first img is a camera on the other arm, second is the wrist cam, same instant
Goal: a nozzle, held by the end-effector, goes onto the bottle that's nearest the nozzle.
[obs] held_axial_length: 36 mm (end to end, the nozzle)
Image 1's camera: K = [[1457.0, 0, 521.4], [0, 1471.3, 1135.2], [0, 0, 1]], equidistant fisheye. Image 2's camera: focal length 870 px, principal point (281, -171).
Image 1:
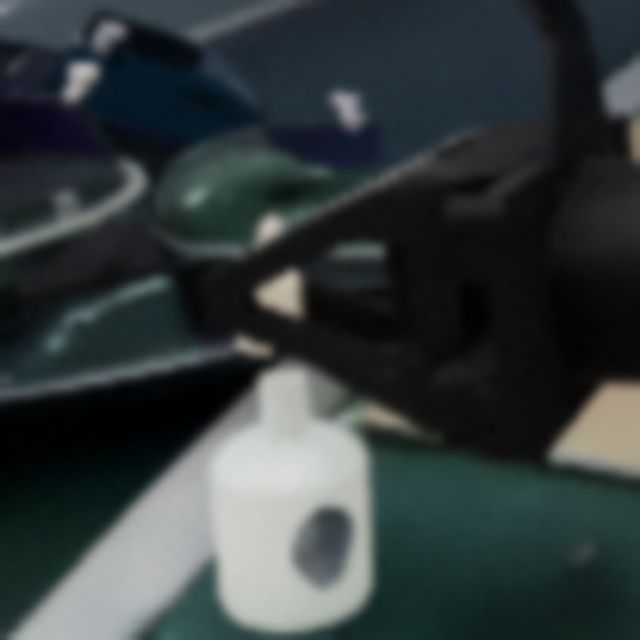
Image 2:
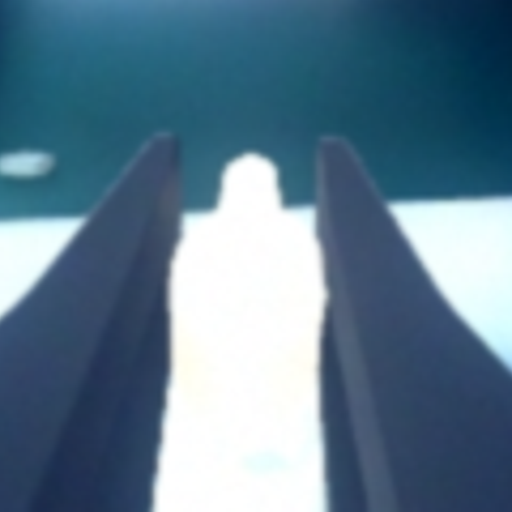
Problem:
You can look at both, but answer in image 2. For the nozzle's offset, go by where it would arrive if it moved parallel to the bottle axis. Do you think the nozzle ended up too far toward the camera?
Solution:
No
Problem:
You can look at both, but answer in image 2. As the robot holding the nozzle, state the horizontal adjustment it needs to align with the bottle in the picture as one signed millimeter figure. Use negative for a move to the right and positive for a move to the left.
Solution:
-1.9 mm
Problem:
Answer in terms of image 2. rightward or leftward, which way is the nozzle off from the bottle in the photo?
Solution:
leftward
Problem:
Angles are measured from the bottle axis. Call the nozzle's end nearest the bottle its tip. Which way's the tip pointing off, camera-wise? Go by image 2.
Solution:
Away from the camera.
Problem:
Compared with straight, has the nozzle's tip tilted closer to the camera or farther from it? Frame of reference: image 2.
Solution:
Farther from the camera.
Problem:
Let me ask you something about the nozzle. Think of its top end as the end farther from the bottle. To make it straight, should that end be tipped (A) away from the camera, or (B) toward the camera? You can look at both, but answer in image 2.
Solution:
A
